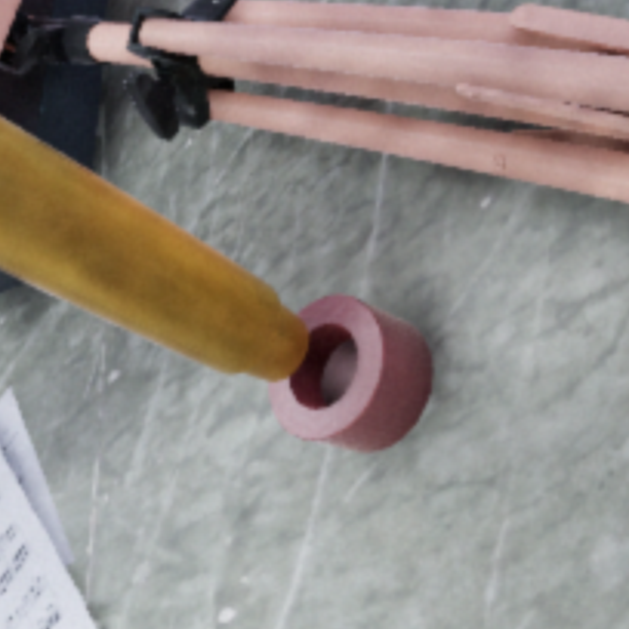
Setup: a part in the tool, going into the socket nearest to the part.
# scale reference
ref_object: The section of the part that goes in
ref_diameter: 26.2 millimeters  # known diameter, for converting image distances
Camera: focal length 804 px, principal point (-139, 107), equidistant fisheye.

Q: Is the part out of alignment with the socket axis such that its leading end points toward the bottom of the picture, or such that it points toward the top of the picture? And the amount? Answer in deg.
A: down, 6°

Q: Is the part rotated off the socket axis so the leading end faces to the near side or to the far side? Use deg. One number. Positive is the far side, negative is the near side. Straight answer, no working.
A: 0

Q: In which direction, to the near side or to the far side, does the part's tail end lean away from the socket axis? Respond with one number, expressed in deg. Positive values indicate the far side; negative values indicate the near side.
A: 0

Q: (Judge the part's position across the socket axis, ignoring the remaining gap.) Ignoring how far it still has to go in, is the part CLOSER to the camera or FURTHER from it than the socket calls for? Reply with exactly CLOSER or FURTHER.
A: FURTHER

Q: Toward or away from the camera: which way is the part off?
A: Away from the camera

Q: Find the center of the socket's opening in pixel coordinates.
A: (322, 366)

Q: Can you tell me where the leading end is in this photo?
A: (281, 348)

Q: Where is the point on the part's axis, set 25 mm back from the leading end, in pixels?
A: (234, 322)

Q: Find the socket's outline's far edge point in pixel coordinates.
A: (292, 355)

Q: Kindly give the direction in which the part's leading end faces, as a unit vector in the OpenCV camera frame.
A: [0.85, 0.47, 0.23]

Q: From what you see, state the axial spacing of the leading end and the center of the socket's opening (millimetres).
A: 11.3 mm

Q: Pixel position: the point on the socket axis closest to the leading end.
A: (302, 359)

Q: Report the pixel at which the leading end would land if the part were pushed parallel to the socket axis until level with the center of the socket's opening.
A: (301, 355)

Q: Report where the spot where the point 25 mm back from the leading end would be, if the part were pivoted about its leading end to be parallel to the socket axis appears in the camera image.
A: (230, 330)
